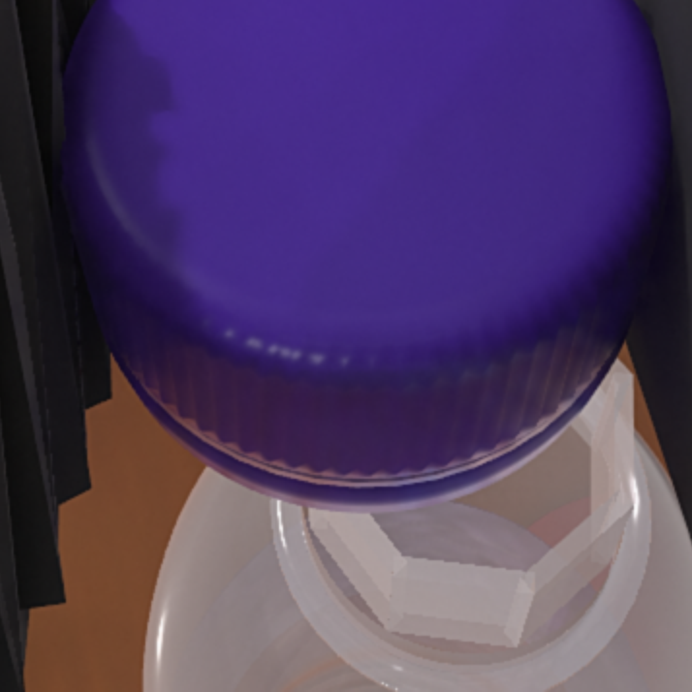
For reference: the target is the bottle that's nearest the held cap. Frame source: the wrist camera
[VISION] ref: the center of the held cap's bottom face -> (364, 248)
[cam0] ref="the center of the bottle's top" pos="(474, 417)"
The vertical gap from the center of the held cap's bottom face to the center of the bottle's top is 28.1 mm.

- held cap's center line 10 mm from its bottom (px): (364, 149)
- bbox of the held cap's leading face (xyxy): [99, 40, 630, 516]
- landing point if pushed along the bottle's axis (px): (357, 446)

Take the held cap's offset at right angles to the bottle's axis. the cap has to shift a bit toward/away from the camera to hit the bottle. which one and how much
away, 3 mm

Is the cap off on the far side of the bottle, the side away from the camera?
No

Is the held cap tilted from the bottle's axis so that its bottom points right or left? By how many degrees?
right, 1°
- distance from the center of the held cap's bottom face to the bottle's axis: 9 mm
